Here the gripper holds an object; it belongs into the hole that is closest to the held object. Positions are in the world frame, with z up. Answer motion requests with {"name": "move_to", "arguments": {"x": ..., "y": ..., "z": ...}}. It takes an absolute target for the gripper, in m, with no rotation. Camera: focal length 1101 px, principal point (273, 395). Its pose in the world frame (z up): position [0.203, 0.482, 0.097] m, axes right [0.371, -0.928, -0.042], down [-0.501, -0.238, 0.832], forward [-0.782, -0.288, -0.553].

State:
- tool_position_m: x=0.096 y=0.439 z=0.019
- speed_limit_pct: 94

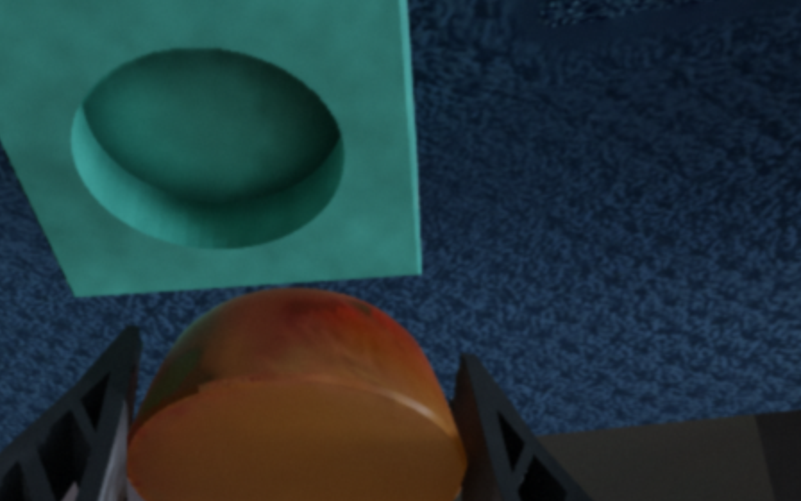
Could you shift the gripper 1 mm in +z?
{"name": "move_to", "arguments": {"x": 0.096, "y": 0.439, "z": 0.020}}
